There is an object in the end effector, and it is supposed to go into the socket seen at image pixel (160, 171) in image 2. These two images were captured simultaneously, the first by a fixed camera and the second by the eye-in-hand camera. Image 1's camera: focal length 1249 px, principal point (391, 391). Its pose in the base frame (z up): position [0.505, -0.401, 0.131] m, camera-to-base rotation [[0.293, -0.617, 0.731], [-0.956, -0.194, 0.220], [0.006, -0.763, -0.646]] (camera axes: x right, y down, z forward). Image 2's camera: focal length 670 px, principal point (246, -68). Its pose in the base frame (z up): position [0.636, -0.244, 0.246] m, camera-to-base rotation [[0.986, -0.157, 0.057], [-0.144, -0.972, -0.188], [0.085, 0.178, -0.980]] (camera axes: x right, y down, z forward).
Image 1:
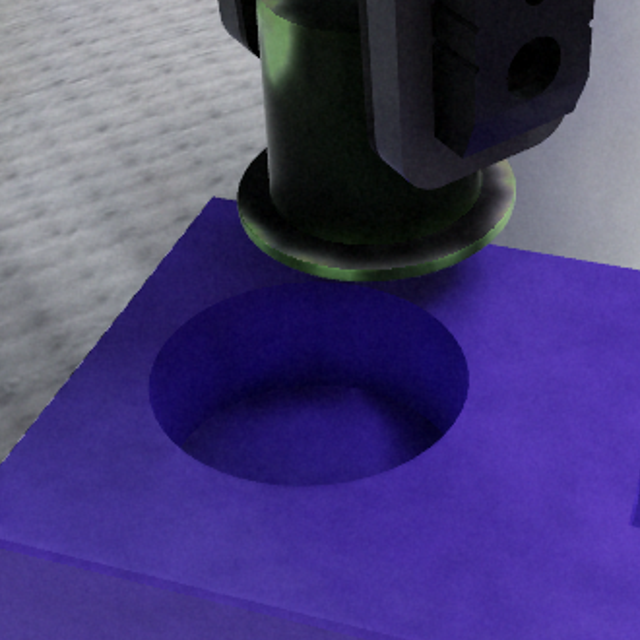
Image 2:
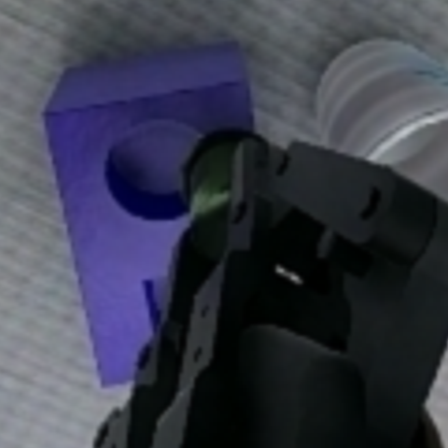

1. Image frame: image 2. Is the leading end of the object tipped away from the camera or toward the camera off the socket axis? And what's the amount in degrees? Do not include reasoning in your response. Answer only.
away, 1 deg
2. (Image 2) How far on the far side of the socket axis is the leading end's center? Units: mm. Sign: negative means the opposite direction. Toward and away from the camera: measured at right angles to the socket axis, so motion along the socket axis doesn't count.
-2.5
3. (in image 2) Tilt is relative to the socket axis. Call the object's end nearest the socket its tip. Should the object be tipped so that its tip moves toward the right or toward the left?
Its tip should move toward the left.
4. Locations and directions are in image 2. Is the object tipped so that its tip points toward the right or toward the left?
Its tip points toward the right.
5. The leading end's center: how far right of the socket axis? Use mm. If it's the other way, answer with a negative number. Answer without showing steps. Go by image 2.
+23.2
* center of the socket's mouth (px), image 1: (309, 374)
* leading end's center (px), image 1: (376, 197)
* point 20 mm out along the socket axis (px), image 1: (302, 227)
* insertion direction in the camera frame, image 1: [-0.01, 0.76, 0.65]
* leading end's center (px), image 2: (232, 177)
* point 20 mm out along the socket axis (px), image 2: (158, 205)
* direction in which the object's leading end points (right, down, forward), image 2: [-0.01, -0.16, 0.99]
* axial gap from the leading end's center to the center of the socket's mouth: 10.3 mm
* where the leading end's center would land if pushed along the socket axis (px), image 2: (230, 160)
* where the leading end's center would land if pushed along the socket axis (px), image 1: (376, 265)
